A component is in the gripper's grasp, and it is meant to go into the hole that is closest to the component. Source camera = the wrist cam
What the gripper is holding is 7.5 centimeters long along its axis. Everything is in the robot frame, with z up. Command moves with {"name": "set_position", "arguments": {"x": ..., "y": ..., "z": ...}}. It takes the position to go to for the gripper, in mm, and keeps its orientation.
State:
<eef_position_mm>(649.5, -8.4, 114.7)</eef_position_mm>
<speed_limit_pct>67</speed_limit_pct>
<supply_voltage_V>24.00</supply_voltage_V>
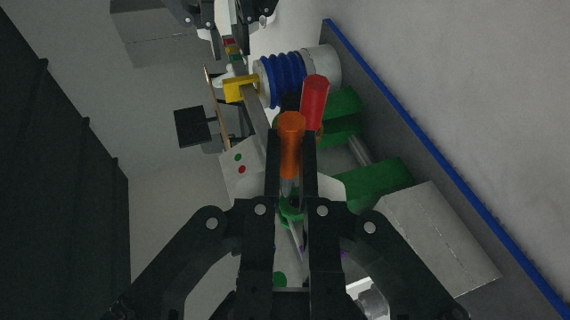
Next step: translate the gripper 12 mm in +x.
{"name": "set_position", "arguments": {"x": 661.5, "y": -8.4, "z": 114.7}}
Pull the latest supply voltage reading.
24.00 V
